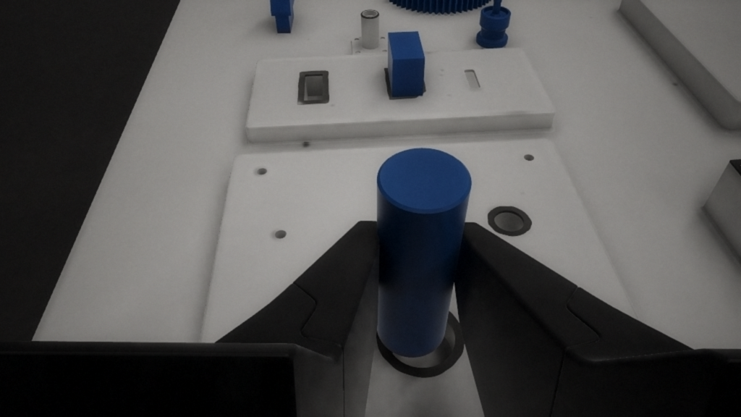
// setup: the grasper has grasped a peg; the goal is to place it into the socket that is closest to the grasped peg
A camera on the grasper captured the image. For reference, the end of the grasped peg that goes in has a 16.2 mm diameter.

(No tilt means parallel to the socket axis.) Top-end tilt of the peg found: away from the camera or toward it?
The top end is tilted 2° toward the camera.

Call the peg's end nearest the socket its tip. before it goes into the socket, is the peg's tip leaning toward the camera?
no

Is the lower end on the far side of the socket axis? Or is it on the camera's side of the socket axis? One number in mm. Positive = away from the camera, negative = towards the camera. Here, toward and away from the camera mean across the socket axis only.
-2.2

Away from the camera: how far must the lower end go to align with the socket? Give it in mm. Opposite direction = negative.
2.2

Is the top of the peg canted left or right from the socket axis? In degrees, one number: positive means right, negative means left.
1
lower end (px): (410,327)
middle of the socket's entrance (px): (420,336)
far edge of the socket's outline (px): (422,307)
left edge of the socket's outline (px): (386,333)
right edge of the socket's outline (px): (455,339)
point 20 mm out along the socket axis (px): (424,287)
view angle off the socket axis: 32°
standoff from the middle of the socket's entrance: 7.1 mm
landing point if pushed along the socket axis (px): (409,343)
